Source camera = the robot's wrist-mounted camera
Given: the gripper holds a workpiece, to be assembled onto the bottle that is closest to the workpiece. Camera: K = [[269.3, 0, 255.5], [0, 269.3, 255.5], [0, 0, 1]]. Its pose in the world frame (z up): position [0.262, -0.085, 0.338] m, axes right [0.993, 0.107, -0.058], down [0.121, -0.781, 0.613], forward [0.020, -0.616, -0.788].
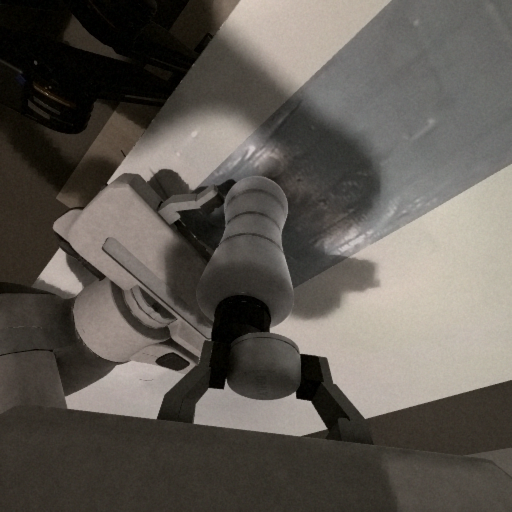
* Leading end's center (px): (263, 352)
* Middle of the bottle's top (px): (240, 340)
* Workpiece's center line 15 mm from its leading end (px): (263, 378)
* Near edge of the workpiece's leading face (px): (266, 331)
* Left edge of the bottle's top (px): (210, 338)
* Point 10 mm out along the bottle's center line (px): (238, 356)
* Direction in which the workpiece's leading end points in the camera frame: [0.04, -0.64, 0.77]
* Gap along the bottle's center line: 6 mm
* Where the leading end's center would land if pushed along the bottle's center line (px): (264, 343)

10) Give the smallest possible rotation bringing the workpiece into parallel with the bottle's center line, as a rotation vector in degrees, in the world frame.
[-2, -1, 0]

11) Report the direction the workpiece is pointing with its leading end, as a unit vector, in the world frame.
[-0.02, 0.03, -1.00]

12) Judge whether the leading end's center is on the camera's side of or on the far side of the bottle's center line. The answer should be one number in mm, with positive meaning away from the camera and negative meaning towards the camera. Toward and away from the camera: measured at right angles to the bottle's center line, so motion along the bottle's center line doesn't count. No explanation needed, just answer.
+1

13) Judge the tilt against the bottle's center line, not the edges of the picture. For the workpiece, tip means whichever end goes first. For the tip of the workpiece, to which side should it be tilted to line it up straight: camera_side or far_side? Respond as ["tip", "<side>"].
["tip", "far_side"]
